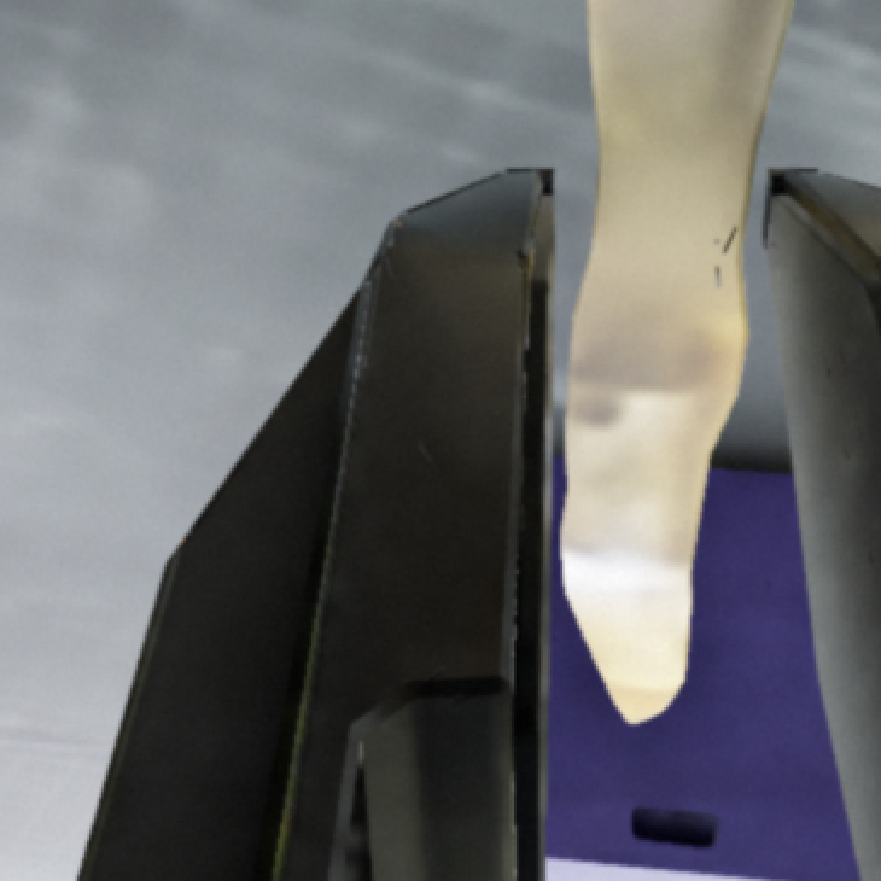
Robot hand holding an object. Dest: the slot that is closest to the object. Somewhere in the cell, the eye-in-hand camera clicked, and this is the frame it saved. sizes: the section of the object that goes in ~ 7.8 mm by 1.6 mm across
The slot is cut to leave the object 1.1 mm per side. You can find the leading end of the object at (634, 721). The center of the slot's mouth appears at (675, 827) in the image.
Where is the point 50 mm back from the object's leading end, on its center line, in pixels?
(653, 488)
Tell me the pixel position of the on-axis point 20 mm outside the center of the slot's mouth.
(688, 766)
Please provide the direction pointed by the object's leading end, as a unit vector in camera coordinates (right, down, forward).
[0.04, 0.67, 0.74]
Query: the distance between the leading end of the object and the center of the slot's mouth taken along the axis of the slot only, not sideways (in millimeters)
19.9 mm
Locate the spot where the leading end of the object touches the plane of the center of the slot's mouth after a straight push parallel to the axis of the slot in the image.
(626, 784)
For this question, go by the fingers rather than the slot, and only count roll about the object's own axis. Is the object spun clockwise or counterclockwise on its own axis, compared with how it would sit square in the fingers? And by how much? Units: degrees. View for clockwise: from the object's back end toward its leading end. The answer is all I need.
clockwise, 7°
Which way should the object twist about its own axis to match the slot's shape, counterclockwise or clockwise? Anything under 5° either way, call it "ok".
ok
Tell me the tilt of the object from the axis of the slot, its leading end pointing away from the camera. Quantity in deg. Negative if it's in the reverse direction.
-1
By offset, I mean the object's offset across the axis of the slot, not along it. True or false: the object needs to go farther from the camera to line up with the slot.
False
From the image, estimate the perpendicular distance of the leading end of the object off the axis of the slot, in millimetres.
7.0 mm
